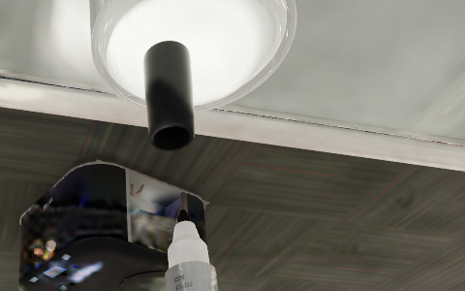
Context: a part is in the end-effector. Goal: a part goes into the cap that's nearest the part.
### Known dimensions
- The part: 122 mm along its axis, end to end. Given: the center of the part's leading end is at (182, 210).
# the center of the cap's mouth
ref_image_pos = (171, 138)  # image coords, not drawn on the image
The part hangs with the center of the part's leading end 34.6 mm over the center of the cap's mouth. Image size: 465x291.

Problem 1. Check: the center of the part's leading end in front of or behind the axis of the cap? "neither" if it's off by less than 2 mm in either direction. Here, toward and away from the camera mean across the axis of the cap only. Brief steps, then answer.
Leading end at (182, 210), cap at (171, 138)
Gap along the axis ≈ 34.6 mm
Pushed straight in, it lands at (176, 124)
Its miss has a component of 13.2 px toward the viewer
Scale that way ≈ 1.77 px/mm
Offset = 13.2 / 1.77 = 7.5 mm
Answer: in front
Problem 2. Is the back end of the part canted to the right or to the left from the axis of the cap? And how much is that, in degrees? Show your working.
Leading end at (182, 210)
20 mm back along its center line: (188, 262)
If it were straight, that would be at (186, 265)
The difference has a component of 2.0 px to the right
At about 3.24 px/mm, that's 2.0 / 3.24 = 0.6 mm
Its back end leans asin(0.6 / 20) = 2° that way, so its leading end points to the left
Answer: right, 2°
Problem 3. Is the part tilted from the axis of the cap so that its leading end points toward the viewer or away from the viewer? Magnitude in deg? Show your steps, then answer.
Leading end at (182, 210)
20 mm back along its center line: (188, 262)
If it were straight, that would be at (186, 265)
The difference has a component of 2.4 px toward the viewer
At about 1.37 px/mm, that's 2.4 / 1.37 = 1.8 mm
Its back end leans asin(1.8 / 20) = 5° that way, so its leading end points away from the viewer
Answer: away, 5°
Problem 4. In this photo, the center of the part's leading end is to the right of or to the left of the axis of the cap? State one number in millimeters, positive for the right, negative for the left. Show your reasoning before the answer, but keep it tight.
Leading end at (182, 210), cap at (171, 138)
Gap along the axis ≈ 34.6 mm
Pushed straight in, it lands at (176, 124)
Its miss has a component of 5.6 px to the right
Scale that way ≈ 2.87 px/mm
Offset = 5.6 / 2.87 = 2.0 mm
Answer: 2.0
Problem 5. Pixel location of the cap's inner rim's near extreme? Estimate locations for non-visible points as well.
(170, 126)
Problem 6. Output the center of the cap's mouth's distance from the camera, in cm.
23.1 cm
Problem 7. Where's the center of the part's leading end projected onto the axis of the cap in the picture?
(177, 222)
